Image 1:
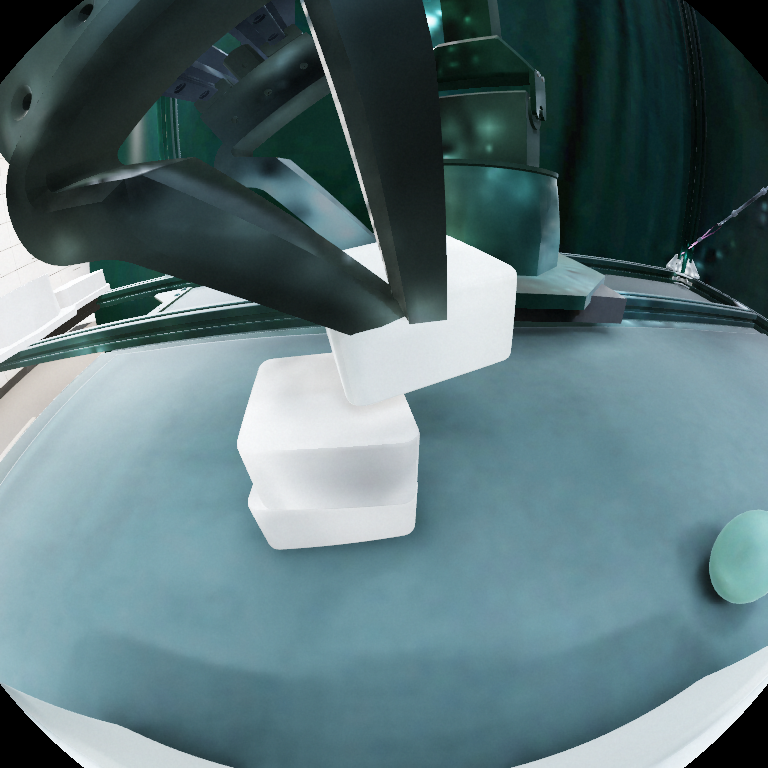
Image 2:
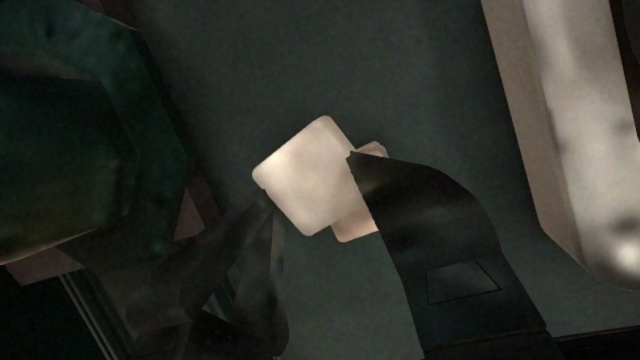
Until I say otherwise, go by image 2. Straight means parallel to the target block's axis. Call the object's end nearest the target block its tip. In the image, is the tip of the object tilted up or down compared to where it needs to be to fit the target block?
up
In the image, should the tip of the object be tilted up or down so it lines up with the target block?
down
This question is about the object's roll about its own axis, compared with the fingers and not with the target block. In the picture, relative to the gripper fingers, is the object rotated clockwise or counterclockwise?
It's rotated counterclockwise.
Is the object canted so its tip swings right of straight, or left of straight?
Left
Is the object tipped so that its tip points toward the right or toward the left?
Its tip points toward the left.
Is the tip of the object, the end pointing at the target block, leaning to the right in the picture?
No
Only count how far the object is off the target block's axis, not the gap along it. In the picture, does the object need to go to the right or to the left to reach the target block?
It needs to go to the right.
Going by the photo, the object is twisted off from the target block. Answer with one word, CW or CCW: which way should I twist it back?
CW
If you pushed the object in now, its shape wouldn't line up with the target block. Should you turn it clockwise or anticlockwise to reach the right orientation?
Turn it clockwise.
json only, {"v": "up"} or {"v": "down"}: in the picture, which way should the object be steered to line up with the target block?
{"v": "down"}
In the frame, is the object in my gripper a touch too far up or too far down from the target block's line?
up
